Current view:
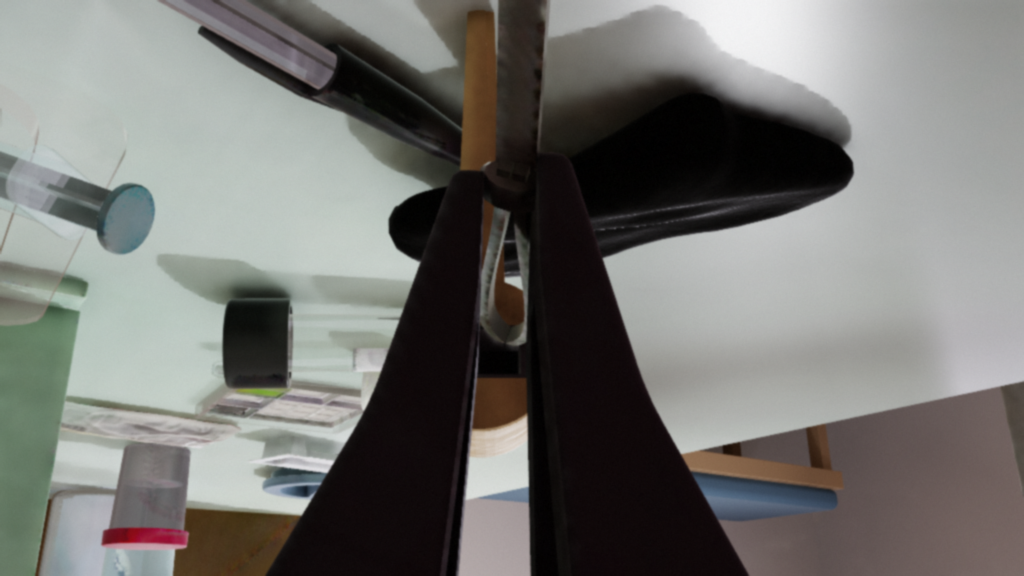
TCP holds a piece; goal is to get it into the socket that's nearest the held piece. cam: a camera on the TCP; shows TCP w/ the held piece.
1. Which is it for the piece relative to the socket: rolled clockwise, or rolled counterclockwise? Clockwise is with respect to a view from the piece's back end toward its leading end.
Clockwise

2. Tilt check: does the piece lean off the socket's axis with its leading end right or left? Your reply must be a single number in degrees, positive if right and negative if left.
0

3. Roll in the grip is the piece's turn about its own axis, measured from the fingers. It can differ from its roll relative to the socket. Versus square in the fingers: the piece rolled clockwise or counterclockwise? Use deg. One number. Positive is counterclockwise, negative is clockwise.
-17

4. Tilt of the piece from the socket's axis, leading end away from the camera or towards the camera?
Towards

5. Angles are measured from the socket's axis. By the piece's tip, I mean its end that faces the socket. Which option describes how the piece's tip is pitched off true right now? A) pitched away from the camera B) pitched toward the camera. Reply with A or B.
B

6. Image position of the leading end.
(507, 335)

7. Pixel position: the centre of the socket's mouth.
(479, 351)

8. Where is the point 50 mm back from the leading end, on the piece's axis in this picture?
(517, 127)

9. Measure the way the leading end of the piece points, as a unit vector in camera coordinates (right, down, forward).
[-0.02, 0.48, 0.88]

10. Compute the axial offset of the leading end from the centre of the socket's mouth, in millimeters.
7.5 mm

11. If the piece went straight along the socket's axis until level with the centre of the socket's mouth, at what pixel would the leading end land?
(507, 349)

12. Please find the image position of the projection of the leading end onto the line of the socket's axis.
(478, 336)
